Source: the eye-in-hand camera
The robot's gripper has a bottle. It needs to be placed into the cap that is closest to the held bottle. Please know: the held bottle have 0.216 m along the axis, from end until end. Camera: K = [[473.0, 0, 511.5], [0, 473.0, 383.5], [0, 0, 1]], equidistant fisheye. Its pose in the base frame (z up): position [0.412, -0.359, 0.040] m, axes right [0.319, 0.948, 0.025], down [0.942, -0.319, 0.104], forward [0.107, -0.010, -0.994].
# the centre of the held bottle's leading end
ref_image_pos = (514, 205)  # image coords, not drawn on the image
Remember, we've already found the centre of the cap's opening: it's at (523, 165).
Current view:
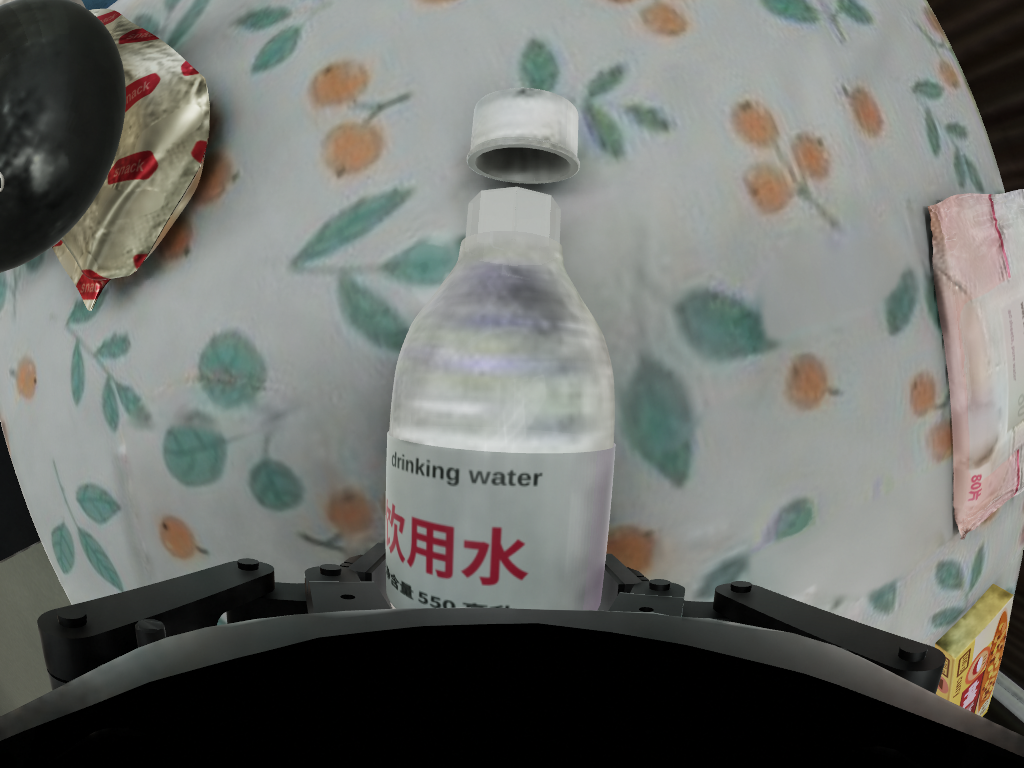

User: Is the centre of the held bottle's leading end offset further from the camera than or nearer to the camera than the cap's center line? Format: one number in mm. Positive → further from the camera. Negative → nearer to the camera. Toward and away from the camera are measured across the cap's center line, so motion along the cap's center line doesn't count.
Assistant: 1
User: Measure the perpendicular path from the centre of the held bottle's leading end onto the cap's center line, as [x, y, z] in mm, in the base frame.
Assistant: [0.6, 1.5, 0.9]
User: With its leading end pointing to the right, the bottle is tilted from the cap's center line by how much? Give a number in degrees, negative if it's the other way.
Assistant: -0.4
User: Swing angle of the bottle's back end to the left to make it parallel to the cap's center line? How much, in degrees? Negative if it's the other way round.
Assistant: 0.4
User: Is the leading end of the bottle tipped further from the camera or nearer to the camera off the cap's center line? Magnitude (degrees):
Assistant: further, 6.0 degrees
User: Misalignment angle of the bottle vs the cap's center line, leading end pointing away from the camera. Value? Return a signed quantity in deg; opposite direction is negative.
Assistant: 6.0
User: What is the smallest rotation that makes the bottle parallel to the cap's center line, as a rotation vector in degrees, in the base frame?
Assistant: [2, 6, 0]
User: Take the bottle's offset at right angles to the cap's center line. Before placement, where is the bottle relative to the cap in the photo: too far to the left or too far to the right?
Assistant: It's too far to the left.
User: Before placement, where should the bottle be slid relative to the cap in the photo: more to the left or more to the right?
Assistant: It should be slid more to the right.
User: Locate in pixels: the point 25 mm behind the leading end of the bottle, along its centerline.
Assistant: (509, 292)
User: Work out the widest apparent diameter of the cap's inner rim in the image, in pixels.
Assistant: 95 px
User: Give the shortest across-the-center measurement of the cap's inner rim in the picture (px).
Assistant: 33 px
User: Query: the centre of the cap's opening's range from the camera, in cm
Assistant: 13.7 cm
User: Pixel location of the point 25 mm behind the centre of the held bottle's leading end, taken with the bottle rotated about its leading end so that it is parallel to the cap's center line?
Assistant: (509, 293)
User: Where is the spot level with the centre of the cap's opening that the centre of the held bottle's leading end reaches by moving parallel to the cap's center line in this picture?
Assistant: (517, 166)
